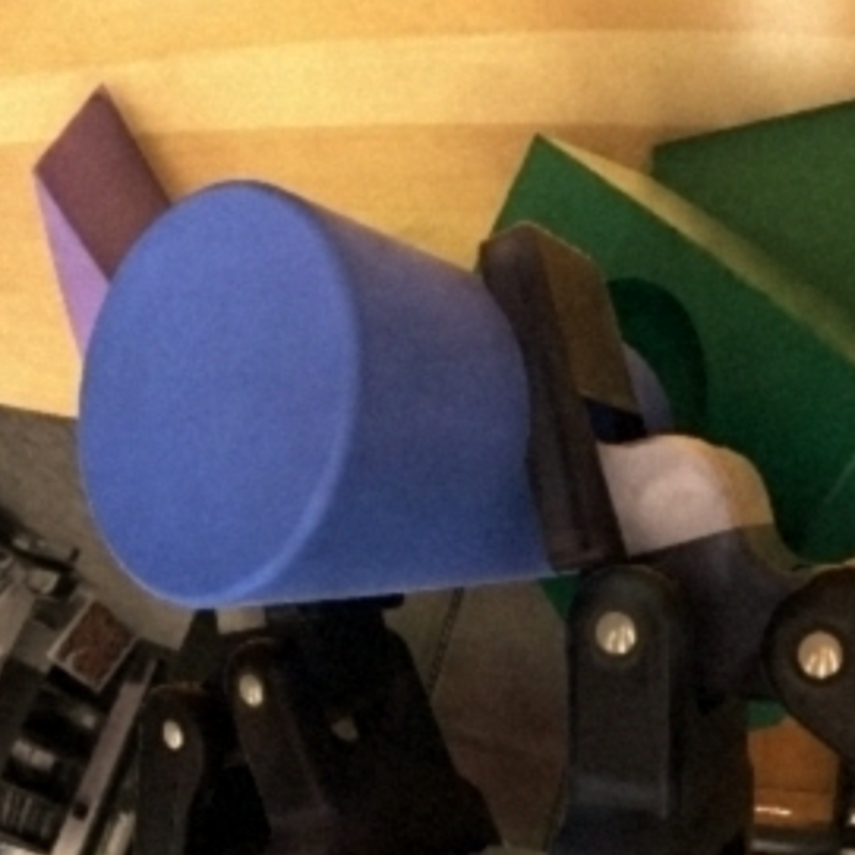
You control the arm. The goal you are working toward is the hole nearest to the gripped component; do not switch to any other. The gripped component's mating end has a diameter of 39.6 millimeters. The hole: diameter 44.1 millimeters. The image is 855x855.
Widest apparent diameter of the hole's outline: 266 px
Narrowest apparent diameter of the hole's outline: 173 px
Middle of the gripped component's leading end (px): (561, 448)
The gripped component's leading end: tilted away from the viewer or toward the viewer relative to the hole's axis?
Away
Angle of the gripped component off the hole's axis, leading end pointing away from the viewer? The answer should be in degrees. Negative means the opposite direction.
25
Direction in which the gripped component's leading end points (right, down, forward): [0.54, 0.22, 0.81]
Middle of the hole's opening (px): (609, 407)
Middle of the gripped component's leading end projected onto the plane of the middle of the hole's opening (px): (602, 454)
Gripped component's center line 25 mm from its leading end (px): (479, 433)
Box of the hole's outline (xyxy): [530, 277, 707, 541]
